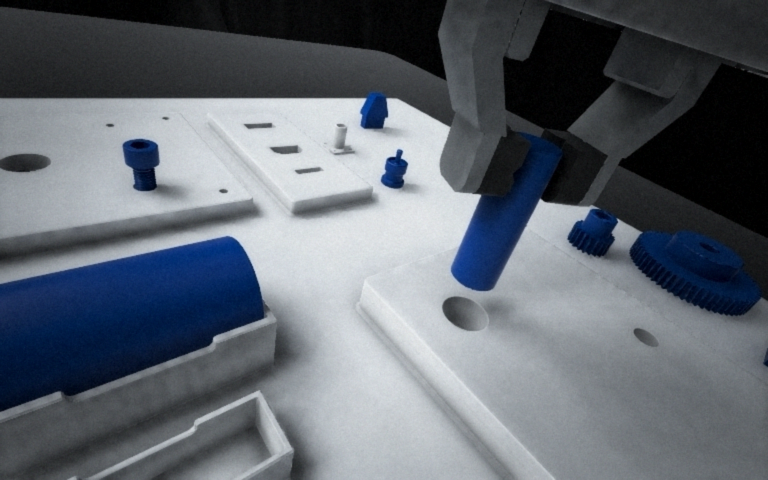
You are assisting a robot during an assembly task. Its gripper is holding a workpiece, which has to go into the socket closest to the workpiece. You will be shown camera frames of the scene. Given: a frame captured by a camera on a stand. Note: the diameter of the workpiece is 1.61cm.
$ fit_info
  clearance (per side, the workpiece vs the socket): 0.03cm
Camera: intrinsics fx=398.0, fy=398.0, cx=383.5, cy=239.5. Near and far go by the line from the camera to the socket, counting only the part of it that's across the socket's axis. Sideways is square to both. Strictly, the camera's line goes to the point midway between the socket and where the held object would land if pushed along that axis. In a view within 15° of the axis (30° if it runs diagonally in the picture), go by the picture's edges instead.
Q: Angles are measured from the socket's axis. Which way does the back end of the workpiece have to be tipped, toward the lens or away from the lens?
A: Toward the lens
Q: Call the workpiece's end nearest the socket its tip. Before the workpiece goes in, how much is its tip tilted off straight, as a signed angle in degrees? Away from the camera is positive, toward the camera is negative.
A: -2.0°
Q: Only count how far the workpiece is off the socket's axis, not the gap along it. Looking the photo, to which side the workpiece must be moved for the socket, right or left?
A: Right
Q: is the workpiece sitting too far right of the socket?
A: no
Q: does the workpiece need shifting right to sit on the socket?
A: yes
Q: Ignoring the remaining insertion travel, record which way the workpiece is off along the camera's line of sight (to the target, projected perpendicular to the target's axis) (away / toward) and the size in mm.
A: Away, 3 mm
